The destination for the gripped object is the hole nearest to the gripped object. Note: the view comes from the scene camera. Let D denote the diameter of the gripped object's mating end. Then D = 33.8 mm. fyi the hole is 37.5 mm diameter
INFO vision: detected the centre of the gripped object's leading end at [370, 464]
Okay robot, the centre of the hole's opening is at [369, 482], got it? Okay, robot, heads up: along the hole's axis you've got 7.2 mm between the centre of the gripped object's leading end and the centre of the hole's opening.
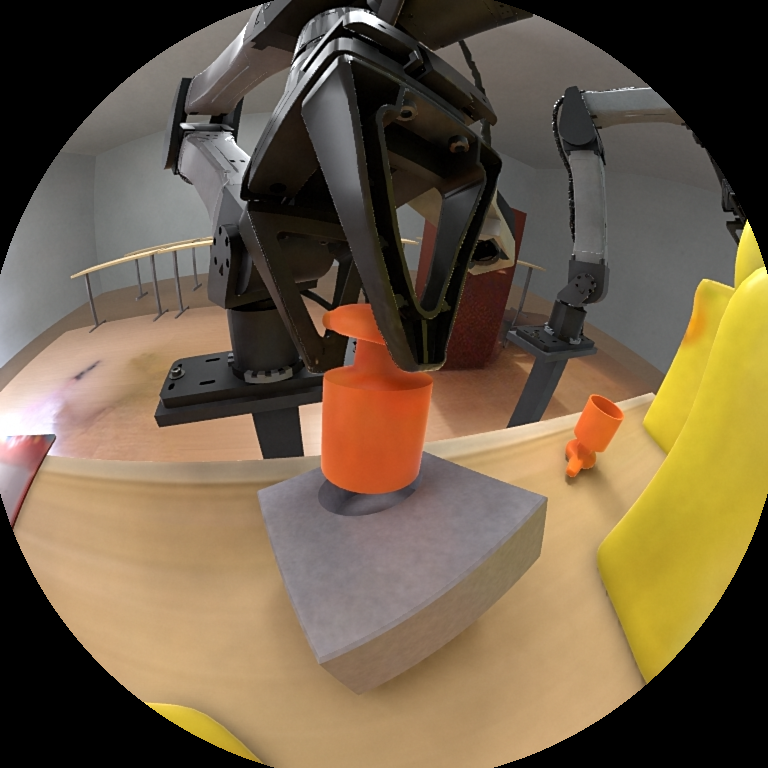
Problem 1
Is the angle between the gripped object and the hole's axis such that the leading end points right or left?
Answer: left
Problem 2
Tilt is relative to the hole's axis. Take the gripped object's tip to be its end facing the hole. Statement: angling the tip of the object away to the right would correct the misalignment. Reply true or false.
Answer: true
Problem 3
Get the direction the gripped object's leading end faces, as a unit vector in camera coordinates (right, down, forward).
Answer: [-0.05, 0.97, 0.26]
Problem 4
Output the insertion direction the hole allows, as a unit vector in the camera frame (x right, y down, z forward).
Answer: [0.22, 0.96, 0.19]
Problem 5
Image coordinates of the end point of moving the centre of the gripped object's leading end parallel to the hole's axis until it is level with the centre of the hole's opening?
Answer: [375, 481]
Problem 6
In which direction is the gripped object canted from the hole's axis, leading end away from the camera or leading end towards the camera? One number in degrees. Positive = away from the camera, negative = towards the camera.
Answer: 6.2
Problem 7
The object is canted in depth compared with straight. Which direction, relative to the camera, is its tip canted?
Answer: Away from the camera
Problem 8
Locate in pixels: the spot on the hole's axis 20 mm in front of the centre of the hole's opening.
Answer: [354, 430]
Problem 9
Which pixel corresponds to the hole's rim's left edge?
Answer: [317, 494]
